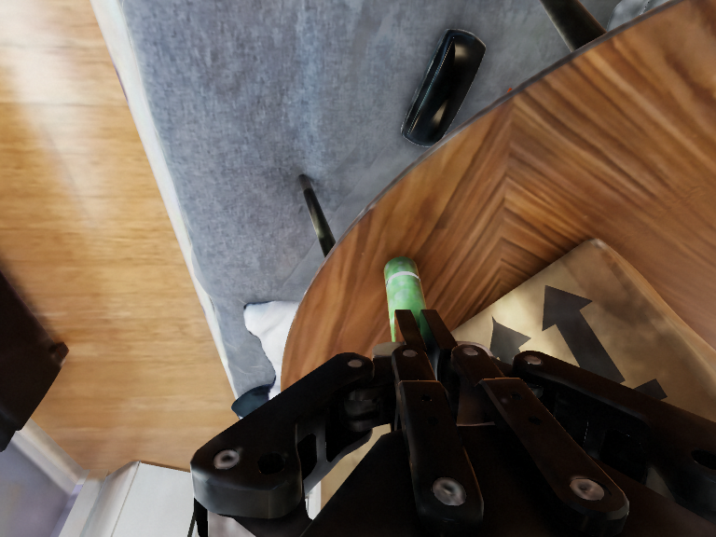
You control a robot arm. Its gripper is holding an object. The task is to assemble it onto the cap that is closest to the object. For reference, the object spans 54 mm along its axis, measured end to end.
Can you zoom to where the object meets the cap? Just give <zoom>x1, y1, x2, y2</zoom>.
<zoom>340, 240, 440, 340</zoom>
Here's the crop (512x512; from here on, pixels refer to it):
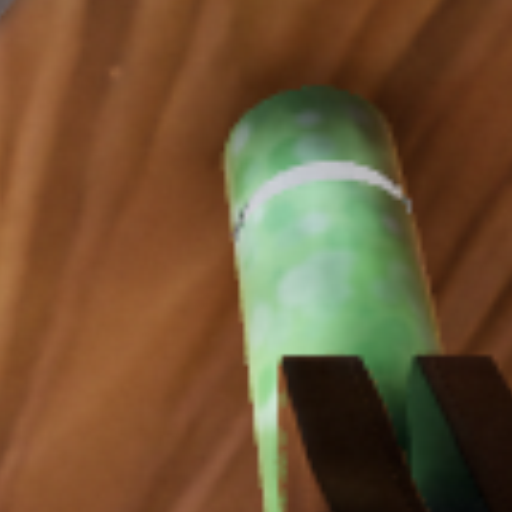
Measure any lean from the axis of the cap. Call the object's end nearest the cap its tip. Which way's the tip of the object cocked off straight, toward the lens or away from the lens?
Toward
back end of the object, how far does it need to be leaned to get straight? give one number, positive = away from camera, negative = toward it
-4°
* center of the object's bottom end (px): (320, 212)
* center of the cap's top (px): (317, 202)
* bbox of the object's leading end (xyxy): [241, 153, 400, 267]
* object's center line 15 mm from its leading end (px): (340, 320)
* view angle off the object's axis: 45°
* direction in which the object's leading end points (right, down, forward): [-0.04, -0.67, 0.74]
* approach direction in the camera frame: [-0.03, -0.62, 0.78]
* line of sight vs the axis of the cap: 41°
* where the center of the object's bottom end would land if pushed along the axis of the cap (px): (316, 191)
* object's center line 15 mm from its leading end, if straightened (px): (340, 313)
